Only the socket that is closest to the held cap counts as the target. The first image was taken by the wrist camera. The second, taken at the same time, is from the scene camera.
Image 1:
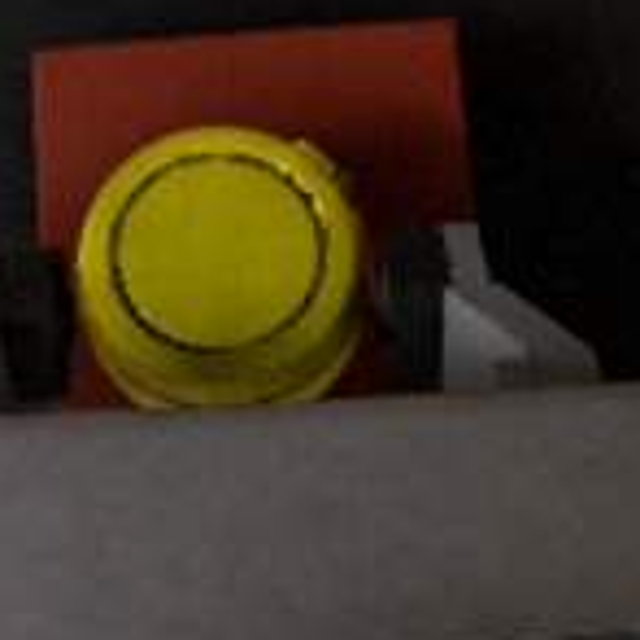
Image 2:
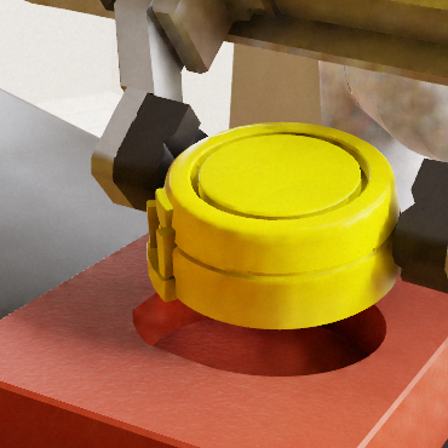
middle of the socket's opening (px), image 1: (244, 295)
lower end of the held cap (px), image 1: (229, 287)
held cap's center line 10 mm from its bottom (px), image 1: (226, 264)
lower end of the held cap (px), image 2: (275, 259)
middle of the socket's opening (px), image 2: (260, 317)
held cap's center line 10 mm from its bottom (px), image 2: (274, 213)
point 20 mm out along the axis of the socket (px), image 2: (267, 217)
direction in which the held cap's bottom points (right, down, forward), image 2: [0.01, 0.86, 0.51]
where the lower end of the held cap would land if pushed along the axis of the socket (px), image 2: (271, 319)
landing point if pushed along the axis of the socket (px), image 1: (232, 299)
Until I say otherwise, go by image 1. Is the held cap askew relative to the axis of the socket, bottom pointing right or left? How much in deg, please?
1 degree right
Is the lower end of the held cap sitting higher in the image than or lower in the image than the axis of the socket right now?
lower
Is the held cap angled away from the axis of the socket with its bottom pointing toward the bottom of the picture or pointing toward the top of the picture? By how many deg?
11 degrees down
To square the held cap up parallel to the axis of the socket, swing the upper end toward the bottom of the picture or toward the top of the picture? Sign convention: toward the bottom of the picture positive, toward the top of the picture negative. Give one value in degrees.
11
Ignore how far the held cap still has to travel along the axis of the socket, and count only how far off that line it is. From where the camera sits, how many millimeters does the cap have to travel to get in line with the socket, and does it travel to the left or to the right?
2.0 mm, to the right
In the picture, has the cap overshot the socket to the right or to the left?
It has overshot to the left.
